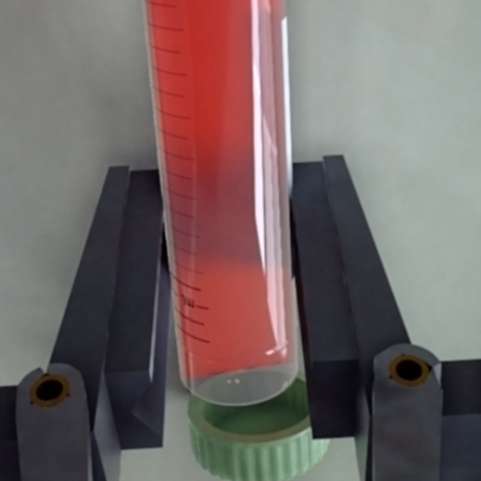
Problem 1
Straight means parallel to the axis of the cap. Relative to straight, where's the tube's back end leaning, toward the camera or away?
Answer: It's leaning toward the camera.

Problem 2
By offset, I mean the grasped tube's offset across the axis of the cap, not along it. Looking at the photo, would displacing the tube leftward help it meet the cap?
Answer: No

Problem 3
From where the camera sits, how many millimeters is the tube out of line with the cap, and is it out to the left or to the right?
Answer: 3.7 mm, to the left

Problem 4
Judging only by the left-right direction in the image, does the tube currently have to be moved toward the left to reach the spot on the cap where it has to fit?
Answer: No

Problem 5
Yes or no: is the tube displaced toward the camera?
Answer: Yes

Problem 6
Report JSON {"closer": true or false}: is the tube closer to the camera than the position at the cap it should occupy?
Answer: {"closer": true}

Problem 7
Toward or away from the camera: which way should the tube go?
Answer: Away from the camera
